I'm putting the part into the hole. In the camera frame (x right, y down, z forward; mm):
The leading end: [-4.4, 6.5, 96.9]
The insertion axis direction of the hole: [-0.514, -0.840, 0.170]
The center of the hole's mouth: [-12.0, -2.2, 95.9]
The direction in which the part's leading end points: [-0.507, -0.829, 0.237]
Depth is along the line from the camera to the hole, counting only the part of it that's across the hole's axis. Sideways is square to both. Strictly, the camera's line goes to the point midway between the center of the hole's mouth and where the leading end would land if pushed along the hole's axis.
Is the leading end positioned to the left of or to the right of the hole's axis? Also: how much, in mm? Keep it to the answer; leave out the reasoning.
2.2 mm right
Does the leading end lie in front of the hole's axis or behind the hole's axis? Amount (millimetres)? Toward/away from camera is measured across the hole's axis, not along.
2.8 mm behind
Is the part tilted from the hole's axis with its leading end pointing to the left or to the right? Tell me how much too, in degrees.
0°
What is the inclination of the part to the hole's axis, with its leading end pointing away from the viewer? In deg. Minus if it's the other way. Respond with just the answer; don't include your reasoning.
4
